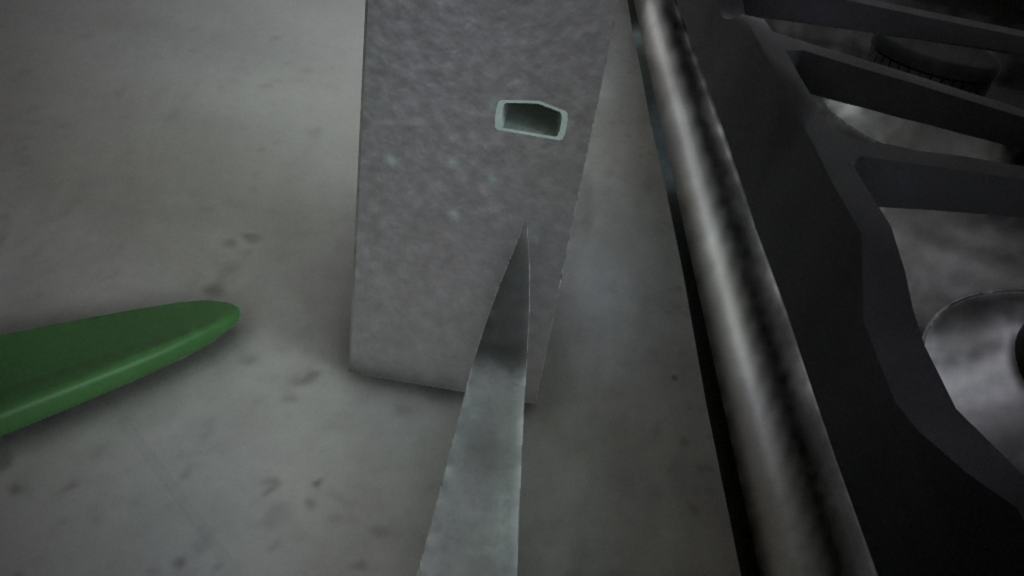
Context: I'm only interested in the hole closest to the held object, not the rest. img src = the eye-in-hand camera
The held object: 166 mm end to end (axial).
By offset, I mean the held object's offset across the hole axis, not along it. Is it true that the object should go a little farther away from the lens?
No
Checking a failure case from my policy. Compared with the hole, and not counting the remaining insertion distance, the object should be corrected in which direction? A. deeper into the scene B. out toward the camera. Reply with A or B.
B
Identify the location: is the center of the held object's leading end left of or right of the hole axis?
right
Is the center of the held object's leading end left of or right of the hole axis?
right
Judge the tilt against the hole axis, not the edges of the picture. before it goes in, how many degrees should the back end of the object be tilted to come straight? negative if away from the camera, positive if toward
+2°
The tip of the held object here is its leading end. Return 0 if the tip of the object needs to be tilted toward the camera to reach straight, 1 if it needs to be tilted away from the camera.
1
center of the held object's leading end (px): (525, 223)
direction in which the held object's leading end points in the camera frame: [0.09, -0.57, 0.82]
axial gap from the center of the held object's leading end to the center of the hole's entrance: 21 mm
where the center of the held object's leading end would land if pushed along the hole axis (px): (536, 155)
